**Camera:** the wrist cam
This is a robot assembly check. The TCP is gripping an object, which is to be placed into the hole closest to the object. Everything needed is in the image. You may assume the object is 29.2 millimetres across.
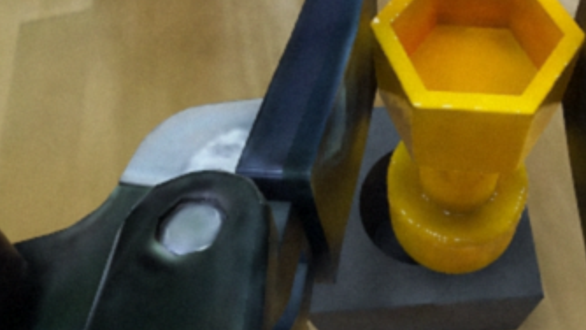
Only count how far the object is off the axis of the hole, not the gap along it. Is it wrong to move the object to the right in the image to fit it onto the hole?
Yes

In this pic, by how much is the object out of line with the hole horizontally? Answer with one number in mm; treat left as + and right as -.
-7 mm

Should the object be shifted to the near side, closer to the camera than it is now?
No
